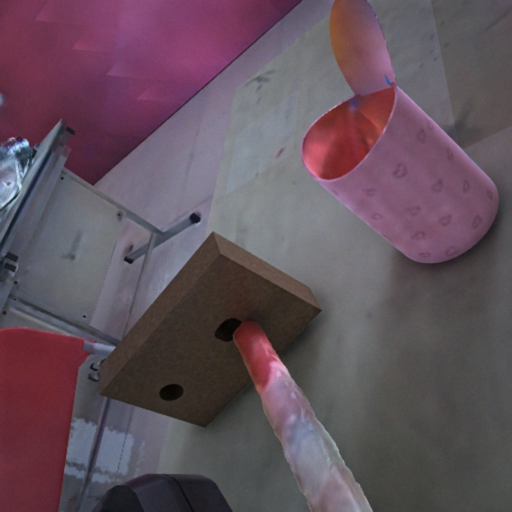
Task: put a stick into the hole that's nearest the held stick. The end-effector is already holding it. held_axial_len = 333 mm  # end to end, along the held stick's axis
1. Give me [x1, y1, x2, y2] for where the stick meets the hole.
[160, 280, 310, 430]
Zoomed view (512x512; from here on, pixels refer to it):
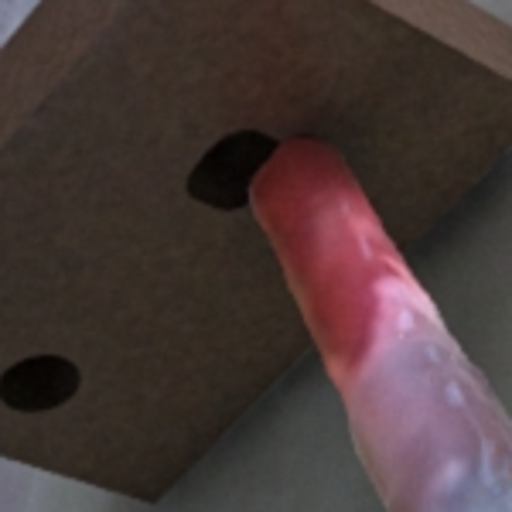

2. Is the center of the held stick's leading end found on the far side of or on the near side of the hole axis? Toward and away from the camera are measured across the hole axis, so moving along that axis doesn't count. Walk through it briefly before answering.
Leading end at (296, 178), hole at (237, 171)
Gap along the axis ≈ 3.6 mm
Pushed straight in, it lands at (292, 165)
Its miss has a component of 11.9 px to the far side
Scale that way ≈ 3.72 px/mm
Offset = 11.9 / 3.72 = 3.2 mm
Final answer: far side

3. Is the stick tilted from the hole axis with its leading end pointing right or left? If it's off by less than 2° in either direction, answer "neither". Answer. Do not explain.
left

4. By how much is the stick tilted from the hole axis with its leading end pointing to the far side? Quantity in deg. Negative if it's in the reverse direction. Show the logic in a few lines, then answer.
If it were straight, the stick would be seen about 45° from end-on
It's seen about 33° from end-on
Its back end leans 45 - 33 = 12° to the near side, so its leading end points to the far side
Final answer: 12
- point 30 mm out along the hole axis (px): (270, 285)
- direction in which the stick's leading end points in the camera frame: [-0.27, -0.35, 0.90]
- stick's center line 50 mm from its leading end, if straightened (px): (364, 379)
